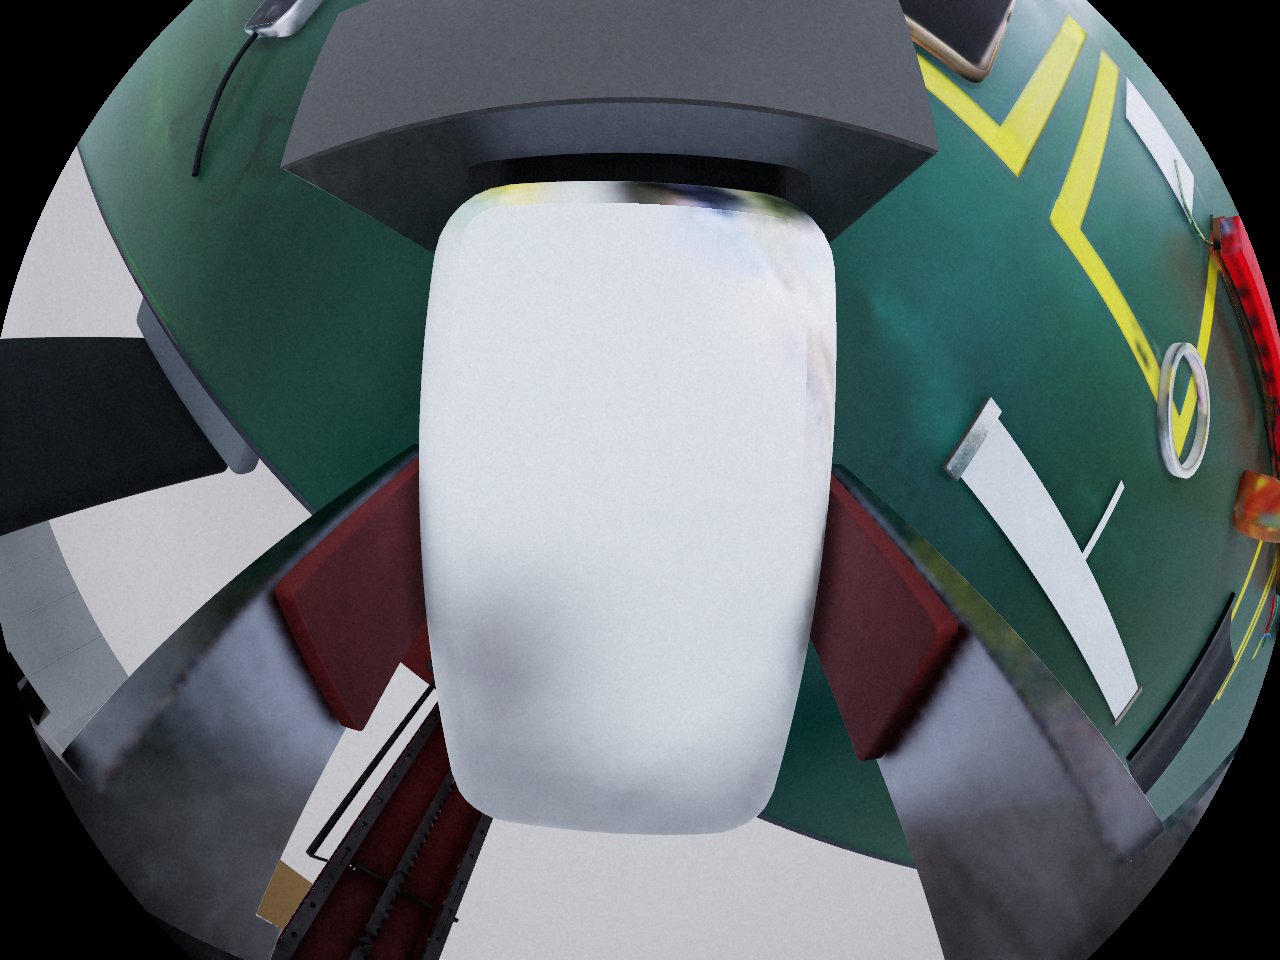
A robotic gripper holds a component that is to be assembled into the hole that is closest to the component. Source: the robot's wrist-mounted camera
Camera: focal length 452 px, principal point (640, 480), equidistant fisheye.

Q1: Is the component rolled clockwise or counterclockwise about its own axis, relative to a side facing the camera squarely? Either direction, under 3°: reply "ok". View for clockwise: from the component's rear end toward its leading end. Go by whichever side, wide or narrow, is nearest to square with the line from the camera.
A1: ok
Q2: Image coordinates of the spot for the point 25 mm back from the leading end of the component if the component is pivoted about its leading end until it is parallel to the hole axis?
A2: (630, 344)
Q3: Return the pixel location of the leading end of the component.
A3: (637, 210)
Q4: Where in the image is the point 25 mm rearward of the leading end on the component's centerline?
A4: (629, 343)
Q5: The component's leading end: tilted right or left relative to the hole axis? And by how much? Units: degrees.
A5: 0°
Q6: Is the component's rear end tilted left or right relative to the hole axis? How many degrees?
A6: 0°
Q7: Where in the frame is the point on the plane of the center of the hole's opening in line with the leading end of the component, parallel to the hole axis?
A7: (639, 173)
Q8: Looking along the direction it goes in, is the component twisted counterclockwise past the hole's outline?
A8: No.
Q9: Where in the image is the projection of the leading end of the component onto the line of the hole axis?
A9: (634, 226)
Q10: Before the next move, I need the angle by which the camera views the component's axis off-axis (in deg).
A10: 62°
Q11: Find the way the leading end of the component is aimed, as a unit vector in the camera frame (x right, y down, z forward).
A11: [0.05, -0.99, -0.11]
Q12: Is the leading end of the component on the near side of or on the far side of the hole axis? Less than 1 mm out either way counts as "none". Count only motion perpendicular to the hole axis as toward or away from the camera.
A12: near side
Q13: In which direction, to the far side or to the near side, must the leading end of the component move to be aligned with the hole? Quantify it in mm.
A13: far side, 8 mm
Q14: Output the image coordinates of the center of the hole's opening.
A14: (636, 192)
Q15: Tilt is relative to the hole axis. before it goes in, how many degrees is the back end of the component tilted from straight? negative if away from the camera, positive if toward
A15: +4°
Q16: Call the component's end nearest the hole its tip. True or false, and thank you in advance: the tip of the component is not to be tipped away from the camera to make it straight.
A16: True
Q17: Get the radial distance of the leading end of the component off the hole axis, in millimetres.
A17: 8 mm
